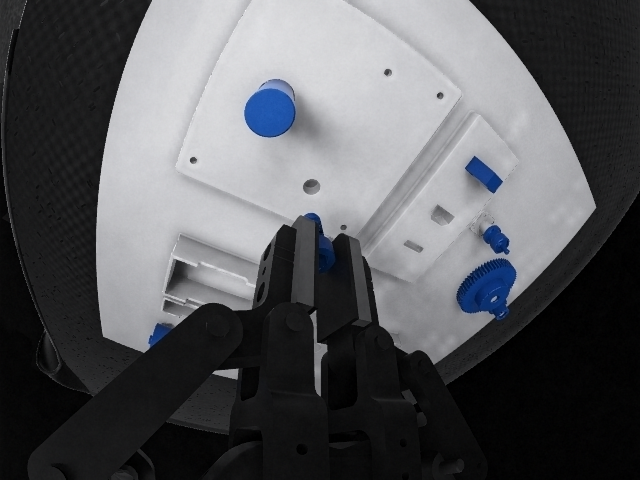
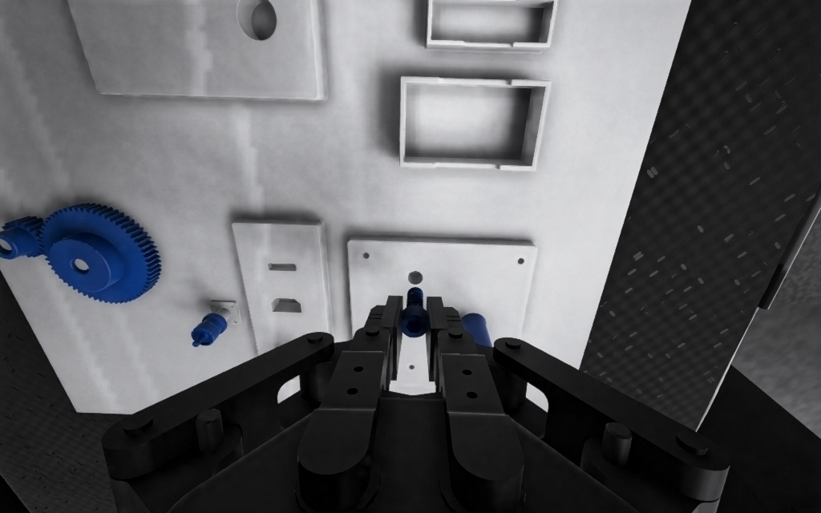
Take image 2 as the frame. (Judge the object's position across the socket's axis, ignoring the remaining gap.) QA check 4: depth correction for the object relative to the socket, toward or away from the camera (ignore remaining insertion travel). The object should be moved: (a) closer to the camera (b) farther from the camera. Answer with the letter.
b
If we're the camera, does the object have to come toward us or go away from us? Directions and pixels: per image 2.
away from us
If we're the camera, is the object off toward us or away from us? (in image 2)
toward us
